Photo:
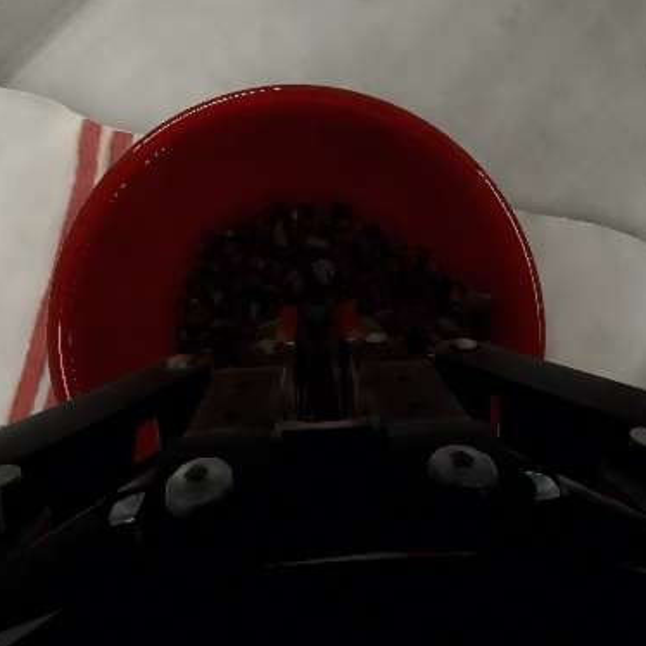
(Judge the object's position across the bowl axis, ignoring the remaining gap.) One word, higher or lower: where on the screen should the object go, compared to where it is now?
lower

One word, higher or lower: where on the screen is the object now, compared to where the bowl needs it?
higher

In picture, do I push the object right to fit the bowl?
No

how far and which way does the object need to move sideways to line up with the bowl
7.7 mm left
